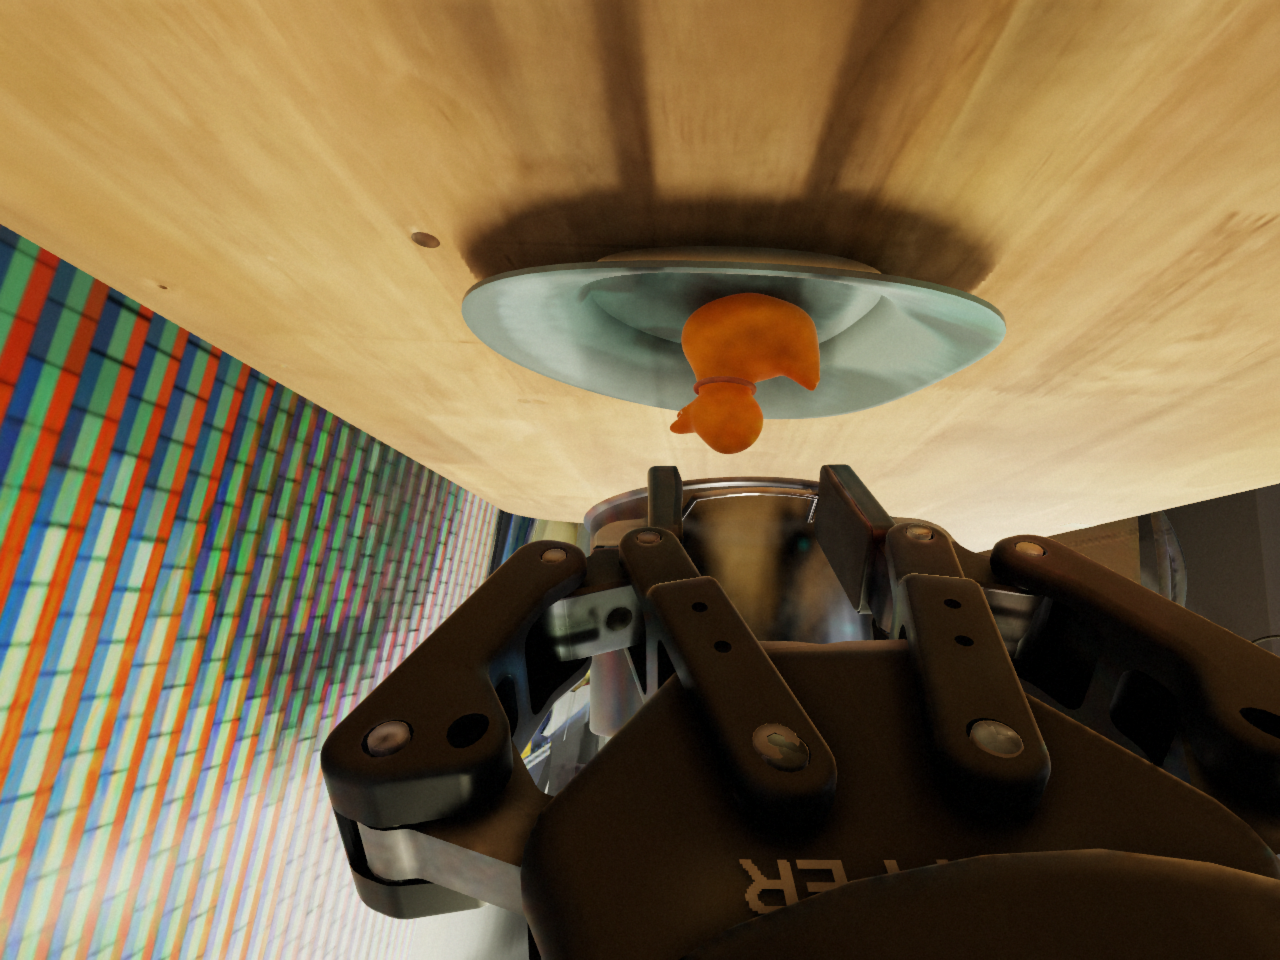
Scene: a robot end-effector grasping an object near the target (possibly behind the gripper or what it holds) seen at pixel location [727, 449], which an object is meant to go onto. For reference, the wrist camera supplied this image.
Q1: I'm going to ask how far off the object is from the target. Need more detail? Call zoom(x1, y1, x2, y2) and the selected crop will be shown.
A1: zoom(480, 340, 890, 750)
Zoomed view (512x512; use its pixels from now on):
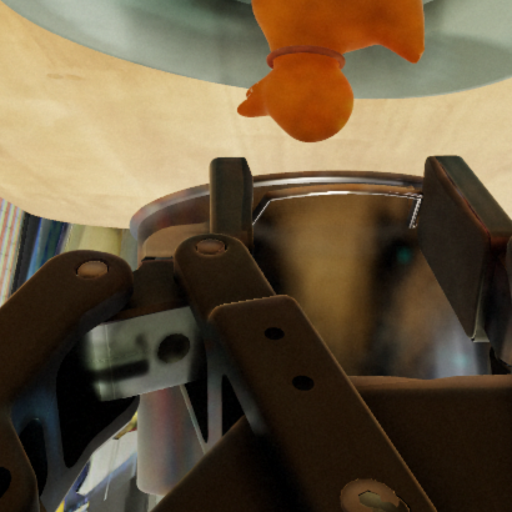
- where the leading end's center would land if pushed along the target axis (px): [308, 142]
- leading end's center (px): [302, 222]
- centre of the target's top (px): [308, 136]
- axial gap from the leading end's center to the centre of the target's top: 23 mm
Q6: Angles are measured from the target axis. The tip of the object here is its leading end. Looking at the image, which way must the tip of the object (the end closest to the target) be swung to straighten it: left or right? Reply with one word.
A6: right
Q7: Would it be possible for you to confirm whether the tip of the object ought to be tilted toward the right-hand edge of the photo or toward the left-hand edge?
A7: It ought to be tilted toward the right-hand edge.
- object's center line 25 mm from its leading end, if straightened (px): [297, 314]
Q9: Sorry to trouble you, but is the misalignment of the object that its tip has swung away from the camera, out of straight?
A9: Yes
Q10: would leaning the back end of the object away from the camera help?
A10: yes
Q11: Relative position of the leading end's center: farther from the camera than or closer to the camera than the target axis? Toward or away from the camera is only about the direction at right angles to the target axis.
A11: farther
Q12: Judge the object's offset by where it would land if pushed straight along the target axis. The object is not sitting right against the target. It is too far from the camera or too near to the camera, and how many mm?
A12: Too far from the camera, by 6 mm.
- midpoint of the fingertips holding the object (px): [331, 195]
